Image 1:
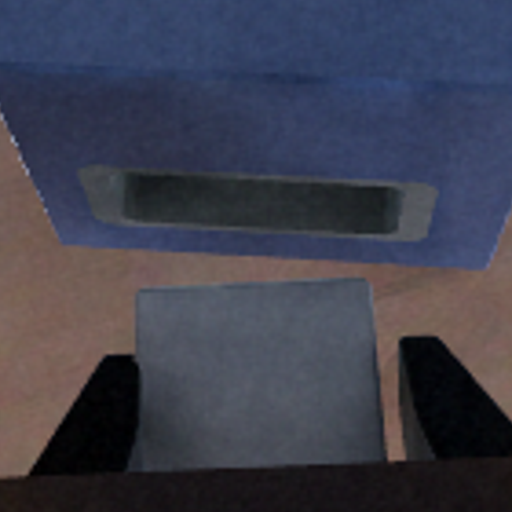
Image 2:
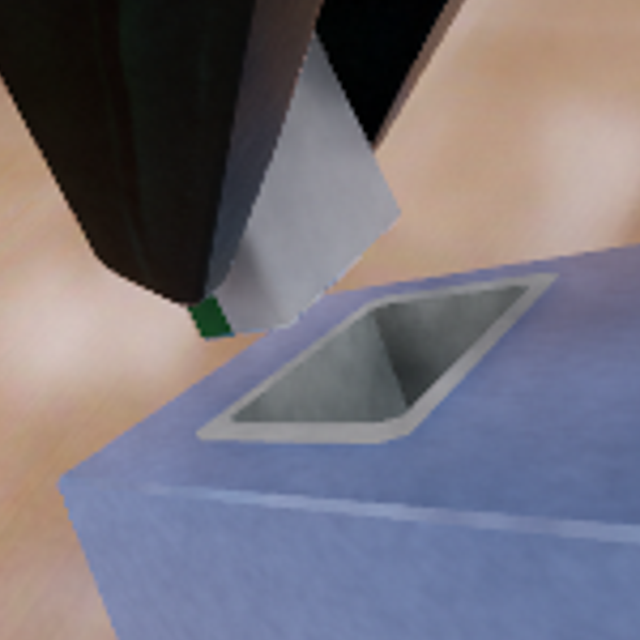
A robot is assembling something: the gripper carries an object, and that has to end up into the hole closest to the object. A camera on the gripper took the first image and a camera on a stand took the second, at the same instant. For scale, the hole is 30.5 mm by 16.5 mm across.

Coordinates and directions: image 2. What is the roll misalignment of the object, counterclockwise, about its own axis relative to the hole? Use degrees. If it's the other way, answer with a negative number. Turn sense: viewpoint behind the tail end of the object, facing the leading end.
0
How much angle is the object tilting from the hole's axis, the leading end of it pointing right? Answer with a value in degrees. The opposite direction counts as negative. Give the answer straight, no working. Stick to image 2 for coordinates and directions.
+5
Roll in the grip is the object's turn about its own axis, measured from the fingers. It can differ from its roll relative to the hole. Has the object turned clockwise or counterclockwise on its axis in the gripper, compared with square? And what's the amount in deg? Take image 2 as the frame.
Counterclockwise, 2°
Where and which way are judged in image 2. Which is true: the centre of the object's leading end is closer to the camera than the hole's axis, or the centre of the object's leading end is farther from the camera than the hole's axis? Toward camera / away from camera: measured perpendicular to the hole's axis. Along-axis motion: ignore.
Farther
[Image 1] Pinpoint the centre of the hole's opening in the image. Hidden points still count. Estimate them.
(257, 205)
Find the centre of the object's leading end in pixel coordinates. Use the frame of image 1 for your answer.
(252, 292)
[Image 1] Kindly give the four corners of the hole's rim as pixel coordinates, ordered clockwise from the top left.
(107, 171), (405, 187), (396, 235), (123, 220)
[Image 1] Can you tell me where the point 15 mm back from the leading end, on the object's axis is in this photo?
(260, 434)
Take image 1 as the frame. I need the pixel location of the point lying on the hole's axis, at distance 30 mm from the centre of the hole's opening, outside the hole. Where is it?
(240, 495)
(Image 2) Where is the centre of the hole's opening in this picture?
(383, 351)
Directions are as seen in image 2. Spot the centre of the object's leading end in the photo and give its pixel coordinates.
(307, 278)
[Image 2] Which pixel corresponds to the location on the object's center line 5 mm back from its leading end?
(285, 234)
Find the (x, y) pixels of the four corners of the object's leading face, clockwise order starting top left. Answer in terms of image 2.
(196, 346), (317, 240), (409, 216), (293, 331)
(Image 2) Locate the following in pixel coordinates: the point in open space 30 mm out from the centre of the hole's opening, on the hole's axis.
(271, 53)
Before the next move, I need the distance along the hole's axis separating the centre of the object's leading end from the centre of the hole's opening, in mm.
8.1 mm
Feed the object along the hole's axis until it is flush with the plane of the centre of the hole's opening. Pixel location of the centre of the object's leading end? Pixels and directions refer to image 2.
(335, 354)
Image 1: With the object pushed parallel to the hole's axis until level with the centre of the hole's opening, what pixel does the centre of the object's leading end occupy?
(256, 219)
